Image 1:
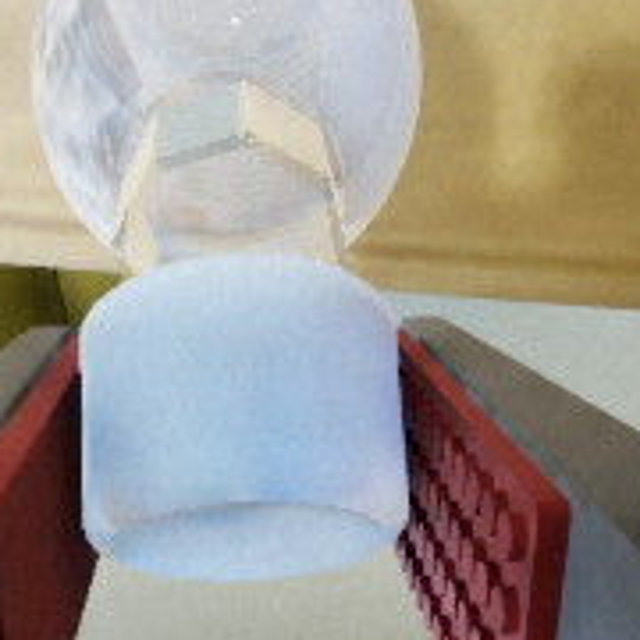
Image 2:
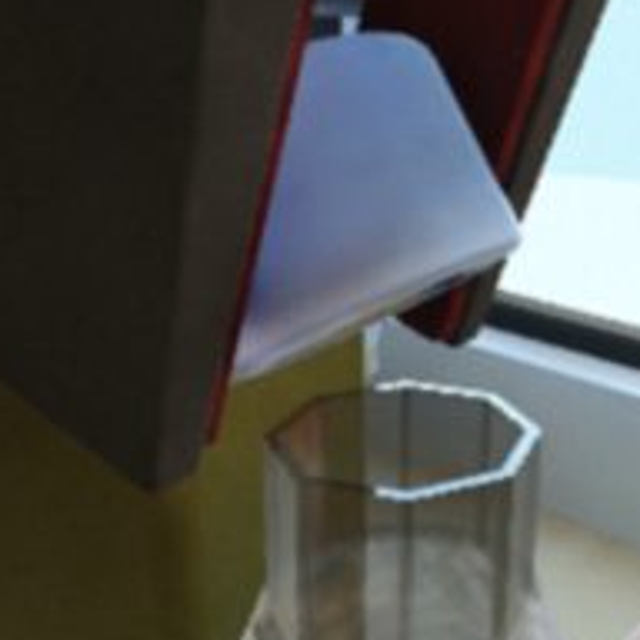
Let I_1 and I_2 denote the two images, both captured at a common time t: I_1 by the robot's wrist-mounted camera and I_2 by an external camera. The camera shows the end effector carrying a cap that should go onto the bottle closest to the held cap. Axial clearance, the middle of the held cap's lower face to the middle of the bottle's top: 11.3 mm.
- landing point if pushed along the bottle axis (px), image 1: [236, 286]

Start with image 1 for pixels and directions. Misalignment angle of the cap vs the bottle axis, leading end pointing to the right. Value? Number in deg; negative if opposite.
-1
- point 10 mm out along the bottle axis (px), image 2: [408, 335]

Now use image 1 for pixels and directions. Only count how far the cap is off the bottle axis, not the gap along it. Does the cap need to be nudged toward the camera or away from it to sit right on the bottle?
Toward it
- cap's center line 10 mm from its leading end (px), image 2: [332, 222]
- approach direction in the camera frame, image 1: [0.00, -0.64, 0.76]
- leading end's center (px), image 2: [378, 316]
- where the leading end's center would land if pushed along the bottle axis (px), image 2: [377, 424]
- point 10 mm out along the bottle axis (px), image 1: [233, 299]
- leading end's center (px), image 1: [237, 335]

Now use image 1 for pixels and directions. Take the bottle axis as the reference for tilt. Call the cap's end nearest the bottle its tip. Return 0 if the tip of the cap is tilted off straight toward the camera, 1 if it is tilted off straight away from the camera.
0

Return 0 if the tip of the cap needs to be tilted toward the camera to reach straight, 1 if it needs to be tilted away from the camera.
1
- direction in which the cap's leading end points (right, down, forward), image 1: [-0.04, -0.96, 0.29]
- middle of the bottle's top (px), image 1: [233, 257]
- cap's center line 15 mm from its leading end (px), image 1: [243, 472]
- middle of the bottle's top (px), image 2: [406, 432]
